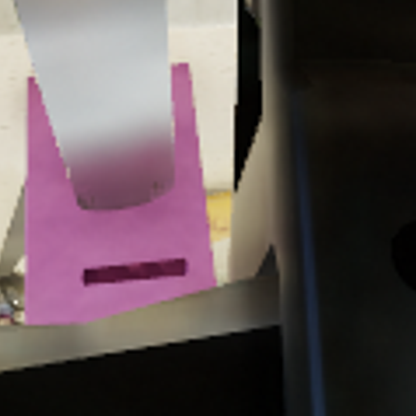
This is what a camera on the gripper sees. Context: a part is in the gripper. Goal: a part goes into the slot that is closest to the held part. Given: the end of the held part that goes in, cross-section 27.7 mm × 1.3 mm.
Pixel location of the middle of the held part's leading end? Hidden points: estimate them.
[127, 206]

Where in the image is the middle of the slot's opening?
[135, 271]

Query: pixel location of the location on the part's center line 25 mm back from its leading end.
[123, 175]

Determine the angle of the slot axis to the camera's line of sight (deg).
14 degrees

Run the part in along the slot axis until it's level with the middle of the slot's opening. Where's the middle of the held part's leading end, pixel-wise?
[129, 227]

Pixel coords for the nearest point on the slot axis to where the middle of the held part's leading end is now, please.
[134, 252]

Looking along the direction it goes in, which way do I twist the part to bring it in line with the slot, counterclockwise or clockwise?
Twist it 6° clockwise.

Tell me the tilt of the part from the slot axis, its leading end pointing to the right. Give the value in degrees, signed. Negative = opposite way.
1

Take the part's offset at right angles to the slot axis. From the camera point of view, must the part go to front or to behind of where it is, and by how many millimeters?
To front, 13 mm

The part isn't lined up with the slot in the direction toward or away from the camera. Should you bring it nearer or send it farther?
Nearer
